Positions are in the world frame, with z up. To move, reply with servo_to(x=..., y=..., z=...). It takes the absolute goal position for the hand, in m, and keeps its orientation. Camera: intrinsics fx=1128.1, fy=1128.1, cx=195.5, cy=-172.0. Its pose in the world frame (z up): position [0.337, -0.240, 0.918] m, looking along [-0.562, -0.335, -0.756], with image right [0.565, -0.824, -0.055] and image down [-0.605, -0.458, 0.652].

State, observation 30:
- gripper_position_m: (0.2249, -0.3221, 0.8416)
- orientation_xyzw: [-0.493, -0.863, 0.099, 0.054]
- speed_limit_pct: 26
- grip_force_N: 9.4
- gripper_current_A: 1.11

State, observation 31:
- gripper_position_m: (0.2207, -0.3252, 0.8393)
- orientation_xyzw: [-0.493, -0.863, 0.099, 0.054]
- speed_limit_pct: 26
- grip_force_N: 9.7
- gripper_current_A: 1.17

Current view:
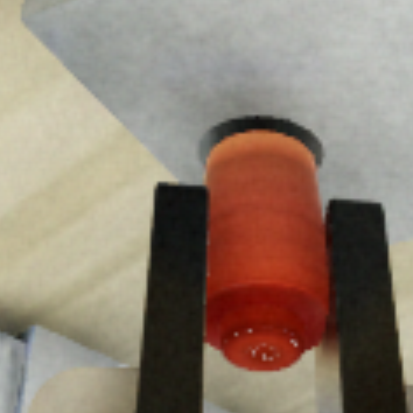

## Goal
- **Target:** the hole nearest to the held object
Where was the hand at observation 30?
(0.2249, -0.3221, 0.8416)
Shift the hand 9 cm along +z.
servo_to(x=0.2207, y=-0.3252, z=0.9293)
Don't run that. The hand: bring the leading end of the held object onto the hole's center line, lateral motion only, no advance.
servo_to(x=0.2159, y=-0.3286, z=0.8393)
